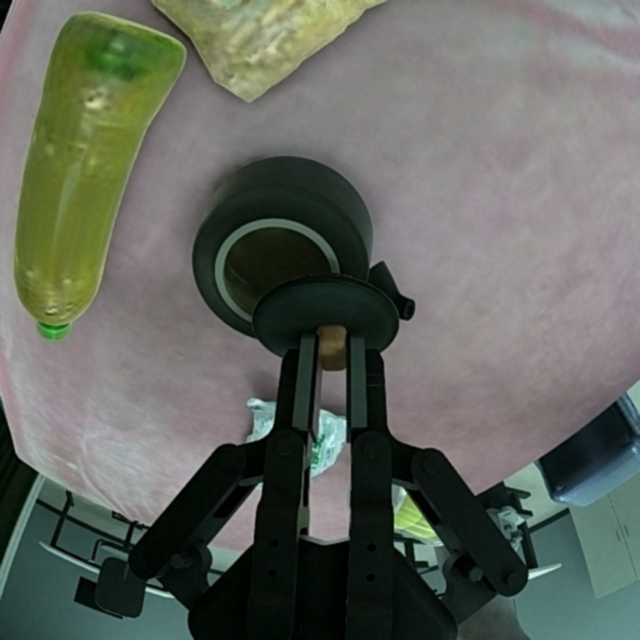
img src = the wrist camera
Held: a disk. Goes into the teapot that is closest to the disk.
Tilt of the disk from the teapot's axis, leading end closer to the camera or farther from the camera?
Closer
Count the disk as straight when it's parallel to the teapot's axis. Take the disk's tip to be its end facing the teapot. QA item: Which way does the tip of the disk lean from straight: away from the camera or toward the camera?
The tip leans 16° toward the camera.
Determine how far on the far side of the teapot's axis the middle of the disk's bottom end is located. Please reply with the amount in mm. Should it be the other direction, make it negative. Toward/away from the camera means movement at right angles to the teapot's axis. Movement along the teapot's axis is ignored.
+2.8
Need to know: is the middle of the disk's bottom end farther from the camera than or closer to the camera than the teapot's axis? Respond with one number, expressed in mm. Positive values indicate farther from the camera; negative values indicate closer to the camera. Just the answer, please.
+2.8
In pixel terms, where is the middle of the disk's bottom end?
[325, 306]
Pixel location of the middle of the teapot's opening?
[276, 279]
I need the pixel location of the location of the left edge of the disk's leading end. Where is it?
[276, 301]
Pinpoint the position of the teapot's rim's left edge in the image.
[221, 272]
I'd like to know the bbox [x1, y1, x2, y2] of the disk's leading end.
[276, 271, 374, 334]
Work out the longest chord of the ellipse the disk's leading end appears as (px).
98
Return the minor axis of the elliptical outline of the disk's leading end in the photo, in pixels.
63
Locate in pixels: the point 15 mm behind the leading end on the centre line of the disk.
[325, 335]
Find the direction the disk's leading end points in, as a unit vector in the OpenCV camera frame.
[0.02, -0.80, 0.61]
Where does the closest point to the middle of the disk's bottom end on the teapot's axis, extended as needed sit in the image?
[272, 294]
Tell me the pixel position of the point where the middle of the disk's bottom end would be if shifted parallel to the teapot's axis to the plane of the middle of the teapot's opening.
[325, 290]
